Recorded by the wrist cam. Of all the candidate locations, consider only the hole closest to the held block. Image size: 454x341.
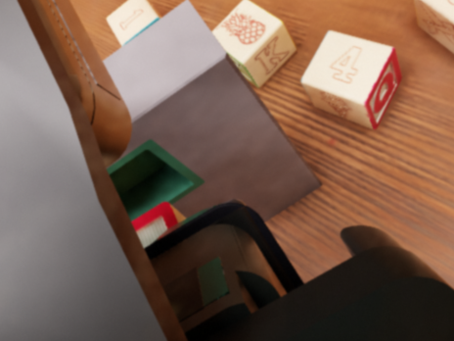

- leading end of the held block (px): [148, 239]
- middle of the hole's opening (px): [131, 195]
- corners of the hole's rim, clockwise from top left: [59, 209], [146, 148], [194, 184], [118, 234]
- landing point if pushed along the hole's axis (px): [133, 199]
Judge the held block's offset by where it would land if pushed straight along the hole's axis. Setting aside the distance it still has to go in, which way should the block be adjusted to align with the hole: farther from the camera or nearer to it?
Nearer
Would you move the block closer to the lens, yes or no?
Yes
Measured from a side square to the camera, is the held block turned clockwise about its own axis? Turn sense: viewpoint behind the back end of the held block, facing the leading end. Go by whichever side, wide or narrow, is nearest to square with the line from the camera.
no
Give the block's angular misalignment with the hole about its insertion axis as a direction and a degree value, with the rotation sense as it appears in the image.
clockwise 4 deg
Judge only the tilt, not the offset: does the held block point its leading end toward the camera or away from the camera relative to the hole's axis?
away
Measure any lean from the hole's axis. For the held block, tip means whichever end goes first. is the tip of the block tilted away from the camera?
yes
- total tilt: 3°
